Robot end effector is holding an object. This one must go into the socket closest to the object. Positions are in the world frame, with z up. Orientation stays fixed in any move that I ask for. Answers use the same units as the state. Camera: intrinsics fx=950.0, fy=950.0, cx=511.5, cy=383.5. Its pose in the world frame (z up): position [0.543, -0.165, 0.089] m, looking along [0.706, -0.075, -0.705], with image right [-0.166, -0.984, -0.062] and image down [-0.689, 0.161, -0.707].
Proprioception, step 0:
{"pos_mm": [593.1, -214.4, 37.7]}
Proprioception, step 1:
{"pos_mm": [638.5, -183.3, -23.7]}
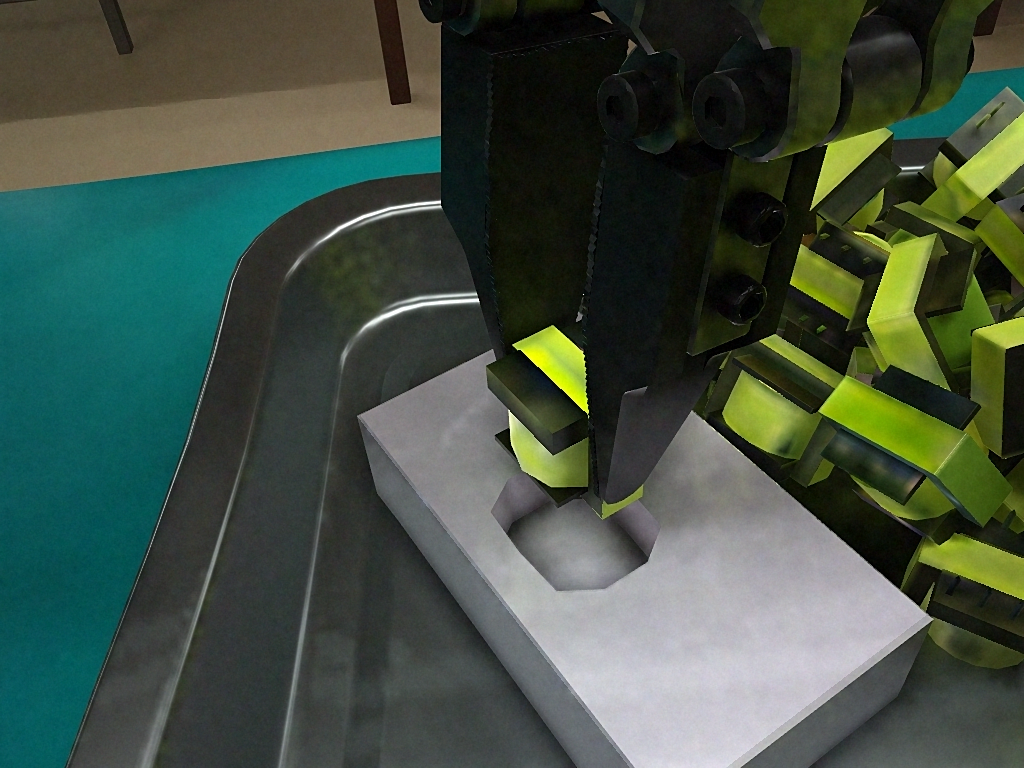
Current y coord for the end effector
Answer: -183.3
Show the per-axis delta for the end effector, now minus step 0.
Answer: [45.4, 31.1, -61.4]
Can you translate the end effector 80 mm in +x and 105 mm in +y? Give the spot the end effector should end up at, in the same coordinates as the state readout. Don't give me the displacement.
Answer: [718.5, -78.3, -23.7]
